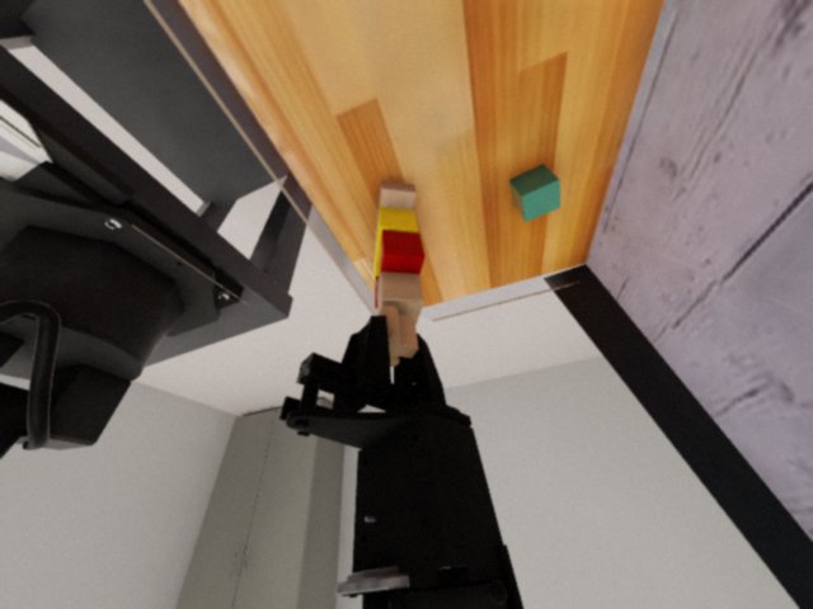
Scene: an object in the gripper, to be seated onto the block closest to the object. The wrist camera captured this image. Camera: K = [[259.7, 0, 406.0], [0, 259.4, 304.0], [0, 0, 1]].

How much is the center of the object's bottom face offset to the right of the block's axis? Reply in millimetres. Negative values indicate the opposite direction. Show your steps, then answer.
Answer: Leading end at (389, 322), block at (400, 314)
Gap along the axis ≈ 7.9 mm
Pushed straight on, it lands at (388, 312)
Its miss has a component of 11.4 px to the left
Scale that way ≈ 1.42 px/mm
Offset = 11.4 / 1.42 = 8.0 mm
So: -8.0

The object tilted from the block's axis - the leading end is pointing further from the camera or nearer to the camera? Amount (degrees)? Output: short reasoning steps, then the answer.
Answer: Leading end at (389, 322)
20 mm back along its center line: (390, 345)
If it were straight, that would be at (391, 347)
The difference has a component of 1.8 px nearer to the camera
At about 0.82 px/mm, that's 1.8 / 0.82 = 2.2 mm
Its tail end leans asin(2.2 / 20) = 6° that way, so its leading end points further from the camera
So: Further, 6 degrees
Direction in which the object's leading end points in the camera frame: [-0.07, -0.69, 0.72]
